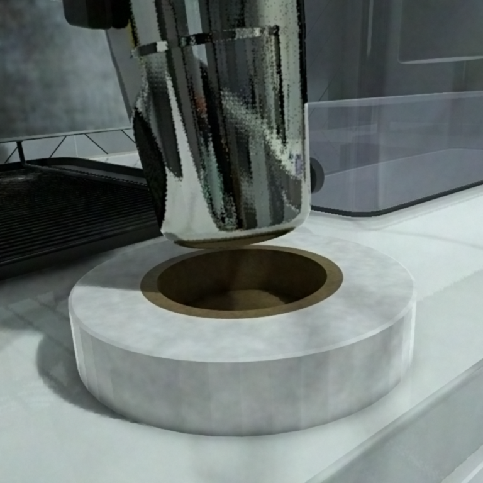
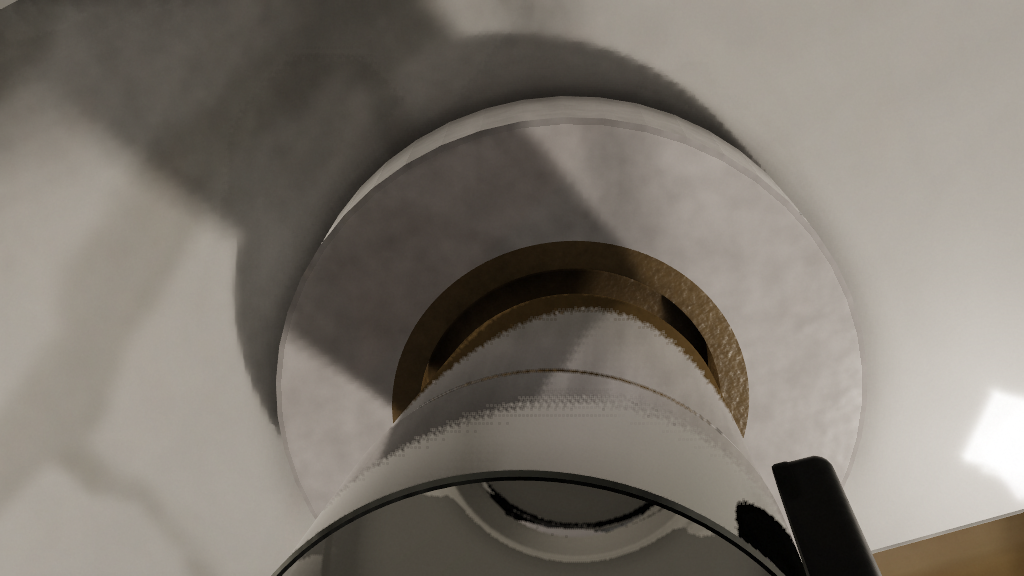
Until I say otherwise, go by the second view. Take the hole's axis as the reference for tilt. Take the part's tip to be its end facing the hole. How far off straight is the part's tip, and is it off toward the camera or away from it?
5°, away from the camera
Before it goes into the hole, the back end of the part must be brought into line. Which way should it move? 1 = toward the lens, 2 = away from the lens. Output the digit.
2
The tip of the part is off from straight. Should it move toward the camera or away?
toward
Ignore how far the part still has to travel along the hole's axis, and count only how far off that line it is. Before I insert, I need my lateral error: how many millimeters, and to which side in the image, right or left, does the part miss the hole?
1.2 mm, right
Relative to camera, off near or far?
Near
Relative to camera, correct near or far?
Far
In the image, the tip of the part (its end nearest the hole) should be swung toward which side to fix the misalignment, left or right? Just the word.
left
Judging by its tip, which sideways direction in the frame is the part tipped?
Right
